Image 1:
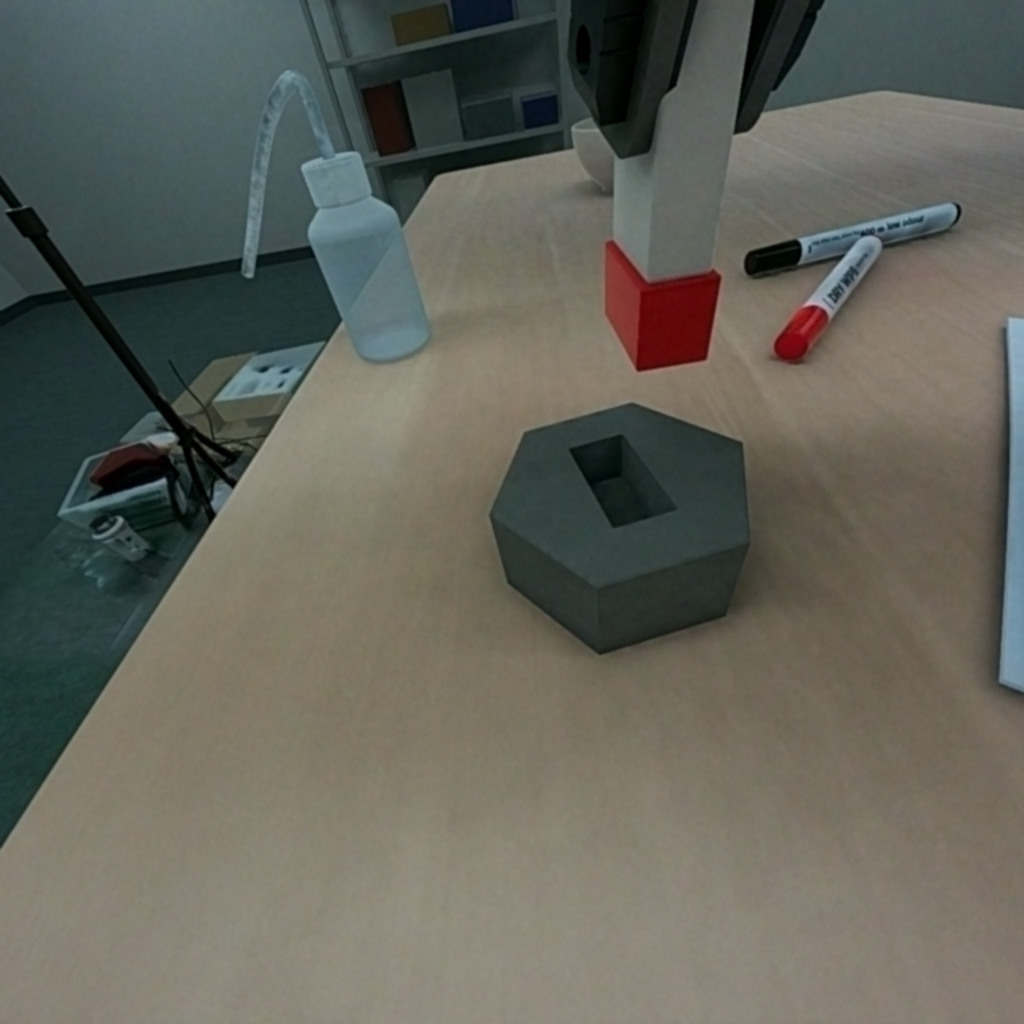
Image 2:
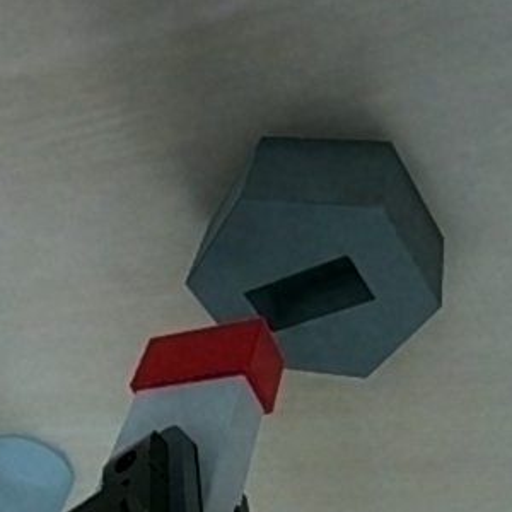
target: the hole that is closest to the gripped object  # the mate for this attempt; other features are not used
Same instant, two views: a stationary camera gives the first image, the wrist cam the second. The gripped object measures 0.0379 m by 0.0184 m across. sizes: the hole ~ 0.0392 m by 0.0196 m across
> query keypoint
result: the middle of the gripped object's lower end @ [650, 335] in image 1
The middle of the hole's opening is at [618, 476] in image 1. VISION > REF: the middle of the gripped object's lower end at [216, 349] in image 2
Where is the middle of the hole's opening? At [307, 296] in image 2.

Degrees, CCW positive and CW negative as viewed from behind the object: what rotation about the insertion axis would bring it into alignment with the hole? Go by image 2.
9°

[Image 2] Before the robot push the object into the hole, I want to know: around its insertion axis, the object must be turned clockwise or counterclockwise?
Counterclockwise

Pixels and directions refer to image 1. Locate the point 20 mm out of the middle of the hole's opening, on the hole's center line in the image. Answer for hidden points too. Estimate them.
[619, 423]

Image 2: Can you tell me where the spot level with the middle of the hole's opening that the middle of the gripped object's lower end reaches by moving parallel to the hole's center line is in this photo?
[240, 276]

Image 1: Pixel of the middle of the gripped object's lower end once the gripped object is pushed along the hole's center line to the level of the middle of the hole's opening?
[644, 434]

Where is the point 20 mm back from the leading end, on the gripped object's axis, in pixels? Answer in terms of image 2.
[200, 397]

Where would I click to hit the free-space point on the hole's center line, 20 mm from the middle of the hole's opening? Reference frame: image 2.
[298, 337]

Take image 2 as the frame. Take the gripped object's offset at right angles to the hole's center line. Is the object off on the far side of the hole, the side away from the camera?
No

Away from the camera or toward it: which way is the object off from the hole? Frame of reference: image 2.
toward

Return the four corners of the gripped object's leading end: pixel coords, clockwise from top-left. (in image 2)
[148, 336], [263, 315], [286, 361], [175, 378]

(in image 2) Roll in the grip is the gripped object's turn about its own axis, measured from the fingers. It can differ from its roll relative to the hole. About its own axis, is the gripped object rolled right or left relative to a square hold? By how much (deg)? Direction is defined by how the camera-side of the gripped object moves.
13° right

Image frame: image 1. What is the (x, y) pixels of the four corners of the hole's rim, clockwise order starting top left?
[567, 448], [622, 433], [678, 509], [613, 528]

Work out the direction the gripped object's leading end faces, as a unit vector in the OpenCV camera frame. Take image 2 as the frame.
[0.25, -0.68, 0.69]

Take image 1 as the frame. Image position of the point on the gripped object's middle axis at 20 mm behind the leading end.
[656, 259]
